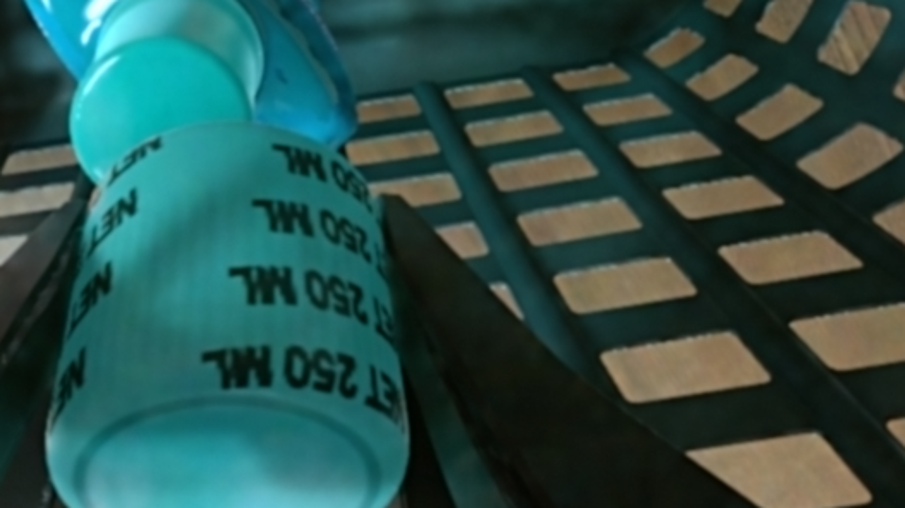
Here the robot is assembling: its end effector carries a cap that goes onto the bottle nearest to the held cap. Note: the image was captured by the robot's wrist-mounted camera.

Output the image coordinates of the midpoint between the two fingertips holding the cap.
[234, 252]
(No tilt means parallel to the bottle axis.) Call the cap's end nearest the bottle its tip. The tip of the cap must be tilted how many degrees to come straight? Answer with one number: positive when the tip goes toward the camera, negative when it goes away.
-20°
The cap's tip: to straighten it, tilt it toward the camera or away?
Away, by 20°.
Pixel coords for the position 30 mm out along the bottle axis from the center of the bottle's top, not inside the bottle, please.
[126, 255]
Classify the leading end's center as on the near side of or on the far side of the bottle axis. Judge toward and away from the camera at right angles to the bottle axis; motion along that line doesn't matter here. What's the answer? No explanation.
far side
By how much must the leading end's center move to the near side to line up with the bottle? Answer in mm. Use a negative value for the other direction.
4
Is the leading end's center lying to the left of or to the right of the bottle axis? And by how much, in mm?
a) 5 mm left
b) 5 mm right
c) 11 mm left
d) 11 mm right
d
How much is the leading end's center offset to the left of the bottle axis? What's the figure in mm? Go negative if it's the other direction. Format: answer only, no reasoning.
-11
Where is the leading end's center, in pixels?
[233, 221]
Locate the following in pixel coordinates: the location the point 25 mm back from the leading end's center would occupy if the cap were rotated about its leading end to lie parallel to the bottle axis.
[228, 371]
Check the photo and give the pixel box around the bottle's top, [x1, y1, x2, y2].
[69, 40, 252, 213]
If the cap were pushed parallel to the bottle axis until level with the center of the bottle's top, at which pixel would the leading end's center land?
[235, 170]
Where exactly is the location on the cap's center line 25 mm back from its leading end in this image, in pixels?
[228, 445]
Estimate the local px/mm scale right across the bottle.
7.6
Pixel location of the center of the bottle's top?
[161, 128]
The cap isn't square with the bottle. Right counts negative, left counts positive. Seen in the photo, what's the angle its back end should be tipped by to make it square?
3°
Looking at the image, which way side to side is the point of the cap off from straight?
Left
